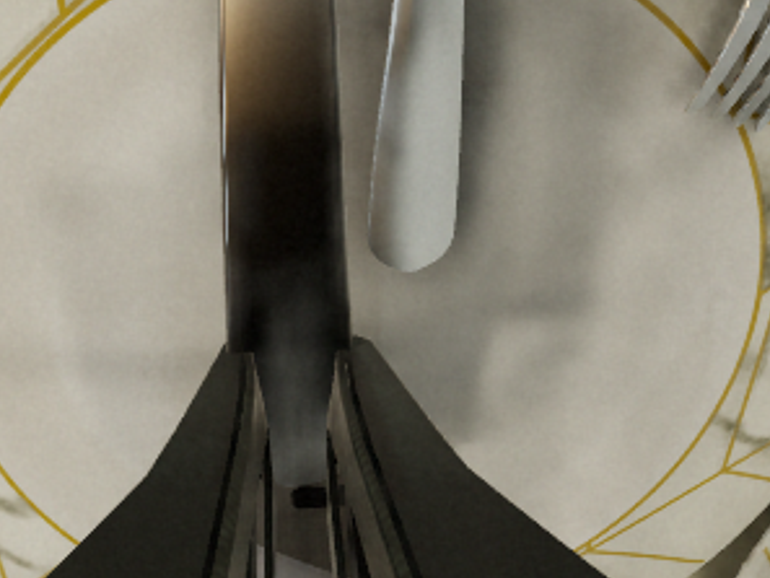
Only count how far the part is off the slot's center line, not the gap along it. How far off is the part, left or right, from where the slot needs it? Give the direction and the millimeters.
8.0 mm left

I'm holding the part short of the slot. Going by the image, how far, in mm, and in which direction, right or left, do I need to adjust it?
8.0 mm, right

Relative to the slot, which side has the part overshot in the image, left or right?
Left

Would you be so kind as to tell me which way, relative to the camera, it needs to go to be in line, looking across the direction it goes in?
Away from the camera

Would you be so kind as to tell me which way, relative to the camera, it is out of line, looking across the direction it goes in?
Toward the camera

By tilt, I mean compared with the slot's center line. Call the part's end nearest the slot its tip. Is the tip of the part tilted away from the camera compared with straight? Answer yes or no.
yes
